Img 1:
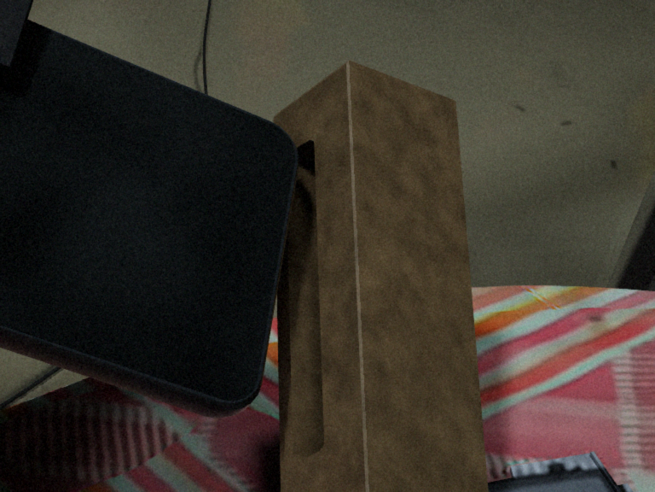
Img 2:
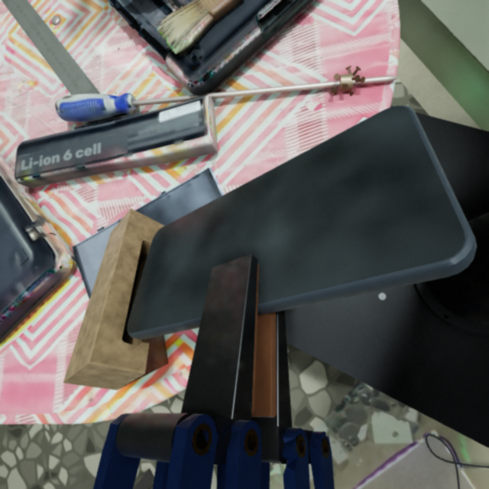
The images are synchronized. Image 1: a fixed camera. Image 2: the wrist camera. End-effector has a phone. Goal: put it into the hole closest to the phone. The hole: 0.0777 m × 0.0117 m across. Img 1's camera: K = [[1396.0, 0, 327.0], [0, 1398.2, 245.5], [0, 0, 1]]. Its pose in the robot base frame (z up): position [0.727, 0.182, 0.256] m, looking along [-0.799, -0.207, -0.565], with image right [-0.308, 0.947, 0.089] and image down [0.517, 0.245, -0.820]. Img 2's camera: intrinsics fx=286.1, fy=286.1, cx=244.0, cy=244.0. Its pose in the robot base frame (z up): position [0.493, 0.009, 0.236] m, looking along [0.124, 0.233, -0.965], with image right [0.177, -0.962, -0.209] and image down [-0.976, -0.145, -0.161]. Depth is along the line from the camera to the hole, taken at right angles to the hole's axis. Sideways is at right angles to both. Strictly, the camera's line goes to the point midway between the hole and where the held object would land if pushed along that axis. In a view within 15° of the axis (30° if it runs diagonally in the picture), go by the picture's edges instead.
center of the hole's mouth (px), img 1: [303, 293]
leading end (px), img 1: [276, 275]
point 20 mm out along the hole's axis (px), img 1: [231, 274]
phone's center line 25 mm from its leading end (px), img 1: [176, 237]
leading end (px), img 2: [145, 280]
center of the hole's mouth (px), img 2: [141, 286]
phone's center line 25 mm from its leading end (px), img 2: [171, 270]
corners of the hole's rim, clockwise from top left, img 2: [142, 239], [157, 245], [140, 346], [121, 341]
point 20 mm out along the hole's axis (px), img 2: [158, 271]
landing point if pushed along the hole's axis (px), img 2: [138, 287]
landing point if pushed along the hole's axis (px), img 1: [309, 284]
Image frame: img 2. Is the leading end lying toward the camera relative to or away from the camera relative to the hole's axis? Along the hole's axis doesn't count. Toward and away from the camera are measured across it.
toward
